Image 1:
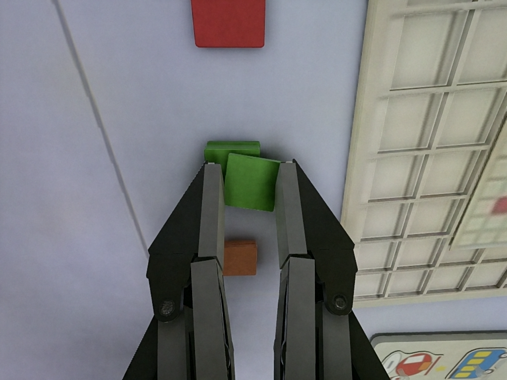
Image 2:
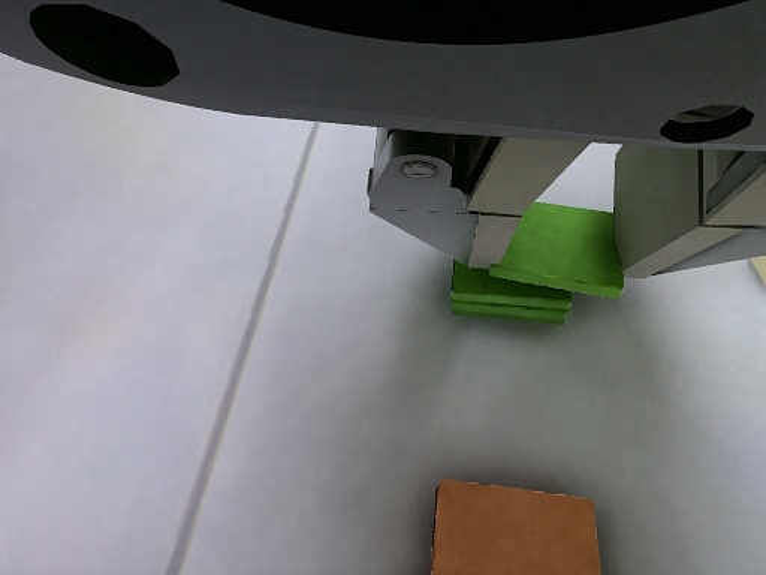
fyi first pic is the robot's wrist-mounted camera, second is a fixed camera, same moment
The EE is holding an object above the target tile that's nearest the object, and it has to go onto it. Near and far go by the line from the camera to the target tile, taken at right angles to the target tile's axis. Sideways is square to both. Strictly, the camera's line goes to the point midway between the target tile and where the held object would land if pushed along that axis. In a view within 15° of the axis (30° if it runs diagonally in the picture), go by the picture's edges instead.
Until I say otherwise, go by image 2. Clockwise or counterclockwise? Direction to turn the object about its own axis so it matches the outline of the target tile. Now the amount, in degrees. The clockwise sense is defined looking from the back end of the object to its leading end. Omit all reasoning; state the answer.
9.5° counterclockwise

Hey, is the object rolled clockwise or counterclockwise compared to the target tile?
Clockwise

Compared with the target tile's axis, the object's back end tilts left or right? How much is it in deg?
1.9° left

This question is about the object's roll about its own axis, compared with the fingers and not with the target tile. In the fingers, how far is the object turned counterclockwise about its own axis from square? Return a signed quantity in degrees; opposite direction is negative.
-10.2

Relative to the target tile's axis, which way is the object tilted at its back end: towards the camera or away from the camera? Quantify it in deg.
6.2° away

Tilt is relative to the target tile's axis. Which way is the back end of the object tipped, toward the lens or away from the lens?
Away from the lens

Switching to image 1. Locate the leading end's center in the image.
(251, 182)

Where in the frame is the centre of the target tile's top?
(232, 174)

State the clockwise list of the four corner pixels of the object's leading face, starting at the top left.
(228, 152), (284, 161), (272, 209), (221, 202)

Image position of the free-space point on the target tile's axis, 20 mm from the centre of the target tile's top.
(231, 196)

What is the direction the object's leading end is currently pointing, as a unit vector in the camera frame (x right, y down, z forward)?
[-0.04, -0.43, 0.90]

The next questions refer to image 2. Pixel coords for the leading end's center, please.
(557, 249)

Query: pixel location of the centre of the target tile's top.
(510, 253)

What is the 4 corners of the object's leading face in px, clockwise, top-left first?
(506, 207), (619, 224), (620, 300), (487, 276)

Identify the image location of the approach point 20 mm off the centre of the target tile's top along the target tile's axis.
(525, 184)

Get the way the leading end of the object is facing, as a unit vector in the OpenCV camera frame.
[0.04, 0.72, 0.69]

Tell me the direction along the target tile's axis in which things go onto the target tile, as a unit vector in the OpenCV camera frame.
[0.05, 0.64, 0.77]

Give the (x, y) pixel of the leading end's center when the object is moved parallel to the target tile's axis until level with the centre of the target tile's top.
(552, 263)

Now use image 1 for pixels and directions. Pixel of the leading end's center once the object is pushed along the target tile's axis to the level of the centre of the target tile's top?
(251, 177)
